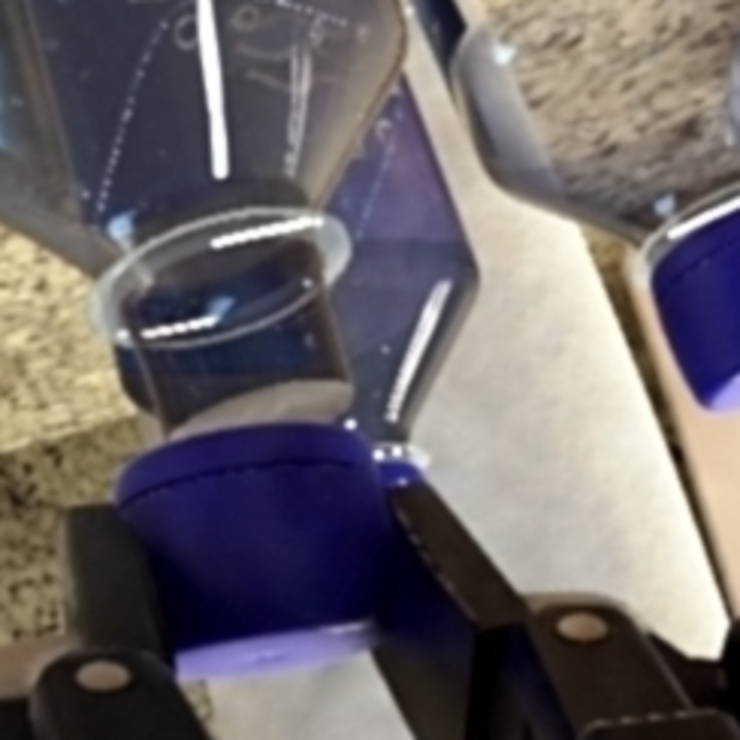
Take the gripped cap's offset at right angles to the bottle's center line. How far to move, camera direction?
6.2 mm away from the camera.

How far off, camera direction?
6.2 mm too close to the camera.

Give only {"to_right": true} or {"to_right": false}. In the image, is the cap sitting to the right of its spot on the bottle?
{"to_right": false}

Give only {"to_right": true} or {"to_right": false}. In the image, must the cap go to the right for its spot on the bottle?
{"to_right": true}

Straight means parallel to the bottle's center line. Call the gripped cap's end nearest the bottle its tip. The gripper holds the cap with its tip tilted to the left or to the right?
The tip is tilted to the right.

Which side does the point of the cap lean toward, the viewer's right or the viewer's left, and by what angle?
The viewer's right, 8°

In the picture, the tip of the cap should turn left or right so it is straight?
left
